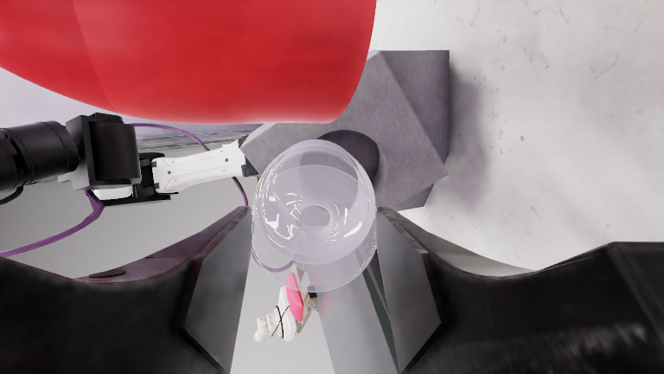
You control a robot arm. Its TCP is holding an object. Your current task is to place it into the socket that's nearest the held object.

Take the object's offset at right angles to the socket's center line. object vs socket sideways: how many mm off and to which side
22.3 mm, left

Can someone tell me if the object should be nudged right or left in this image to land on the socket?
It should be nudged right.

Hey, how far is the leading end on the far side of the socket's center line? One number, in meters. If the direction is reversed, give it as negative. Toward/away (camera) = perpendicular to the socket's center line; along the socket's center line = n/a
-0.0041

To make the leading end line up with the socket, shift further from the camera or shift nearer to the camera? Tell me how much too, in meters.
further, 0.0041 m

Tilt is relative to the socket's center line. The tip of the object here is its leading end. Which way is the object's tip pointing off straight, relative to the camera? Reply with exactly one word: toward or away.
away

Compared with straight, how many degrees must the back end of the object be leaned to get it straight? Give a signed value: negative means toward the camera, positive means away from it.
+12°

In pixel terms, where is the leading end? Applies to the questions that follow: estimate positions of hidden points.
(316, 185)

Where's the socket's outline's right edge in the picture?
(387, 167)

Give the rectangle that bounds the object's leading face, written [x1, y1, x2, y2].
[270, 139, 361, 228]

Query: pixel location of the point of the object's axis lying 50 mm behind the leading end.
(315, 199)

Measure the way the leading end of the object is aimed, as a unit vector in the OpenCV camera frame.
[-0.04, -0.18, 0.98]

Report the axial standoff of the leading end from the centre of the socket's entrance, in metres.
0.0270 m

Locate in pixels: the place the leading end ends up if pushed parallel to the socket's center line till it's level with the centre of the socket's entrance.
(315, 173)
